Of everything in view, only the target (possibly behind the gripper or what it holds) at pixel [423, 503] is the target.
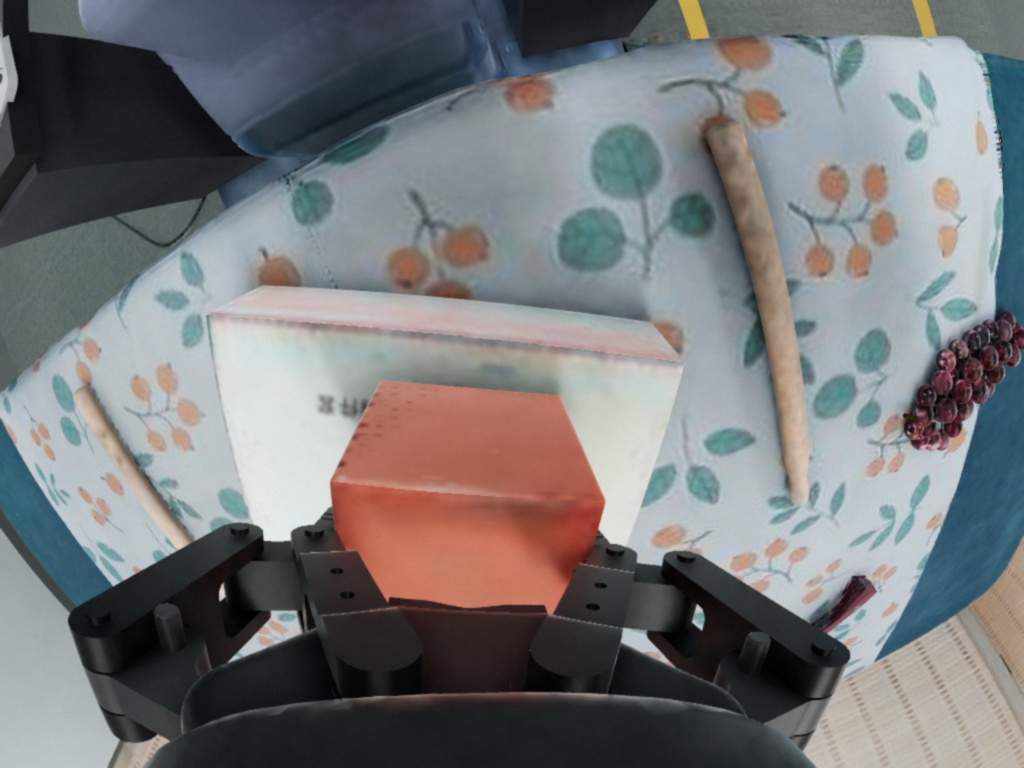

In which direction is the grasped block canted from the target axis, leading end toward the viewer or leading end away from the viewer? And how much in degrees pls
Away, 5°
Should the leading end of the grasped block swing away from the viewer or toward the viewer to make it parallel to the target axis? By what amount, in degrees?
Toward, 5°
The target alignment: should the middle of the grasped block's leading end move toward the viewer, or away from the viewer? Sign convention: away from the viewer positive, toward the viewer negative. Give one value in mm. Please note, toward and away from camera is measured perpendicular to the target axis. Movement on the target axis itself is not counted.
33.6
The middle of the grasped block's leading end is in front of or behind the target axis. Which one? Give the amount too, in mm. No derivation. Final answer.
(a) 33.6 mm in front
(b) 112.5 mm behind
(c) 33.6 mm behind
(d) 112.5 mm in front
a
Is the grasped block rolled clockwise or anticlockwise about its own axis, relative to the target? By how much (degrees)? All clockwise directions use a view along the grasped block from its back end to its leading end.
Clockwise, 1°
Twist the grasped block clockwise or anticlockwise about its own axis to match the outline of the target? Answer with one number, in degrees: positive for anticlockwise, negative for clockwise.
1
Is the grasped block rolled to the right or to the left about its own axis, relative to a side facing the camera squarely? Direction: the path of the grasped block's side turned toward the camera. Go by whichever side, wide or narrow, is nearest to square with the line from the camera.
Right
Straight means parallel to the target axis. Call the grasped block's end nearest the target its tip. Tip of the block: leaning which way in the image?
Left
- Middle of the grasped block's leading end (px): [463, 465]
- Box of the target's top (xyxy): [204, 313, 687, 621]
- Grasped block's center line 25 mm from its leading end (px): [462, 502]
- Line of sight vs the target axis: 42°
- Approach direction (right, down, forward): [0.02, -0.43, 0.90]
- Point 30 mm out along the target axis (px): [410, 550]
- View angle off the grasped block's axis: 32°
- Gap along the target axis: 9.0 mm
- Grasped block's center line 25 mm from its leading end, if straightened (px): [456, 506]
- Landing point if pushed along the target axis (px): [466, 453]
